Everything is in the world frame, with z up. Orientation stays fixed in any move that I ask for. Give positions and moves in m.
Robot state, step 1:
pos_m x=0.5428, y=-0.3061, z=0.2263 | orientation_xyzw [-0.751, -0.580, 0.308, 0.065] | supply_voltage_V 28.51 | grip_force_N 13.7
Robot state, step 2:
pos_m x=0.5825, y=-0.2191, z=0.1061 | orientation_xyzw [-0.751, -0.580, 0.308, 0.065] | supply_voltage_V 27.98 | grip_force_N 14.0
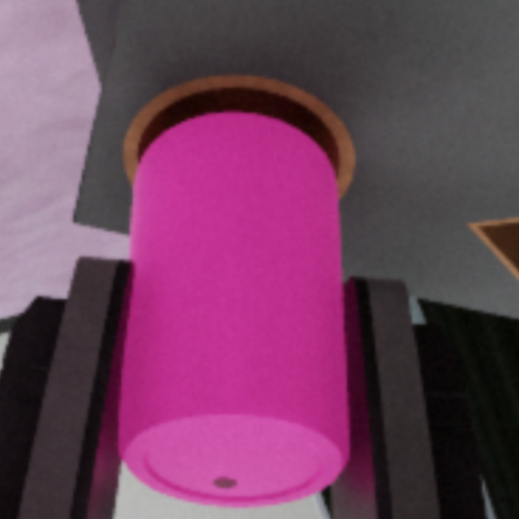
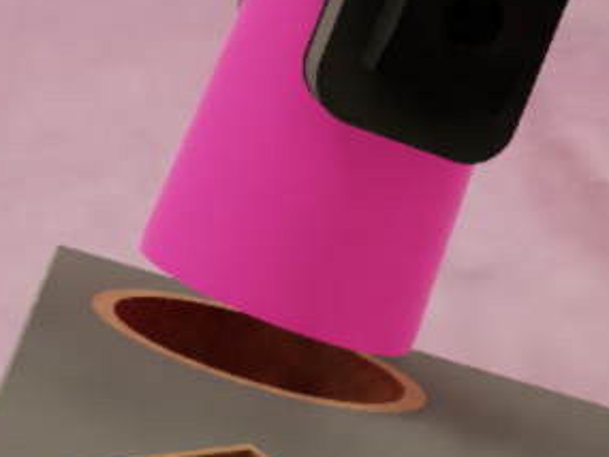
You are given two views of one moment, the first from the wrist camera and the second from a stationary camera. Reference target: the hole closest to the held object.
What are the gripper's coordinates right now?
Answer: x=0.5825, y=-0.2191, z=0.1061

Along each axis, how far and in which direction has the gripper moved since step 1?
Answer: x=0.0397, y=0.0870, z=-0.1202
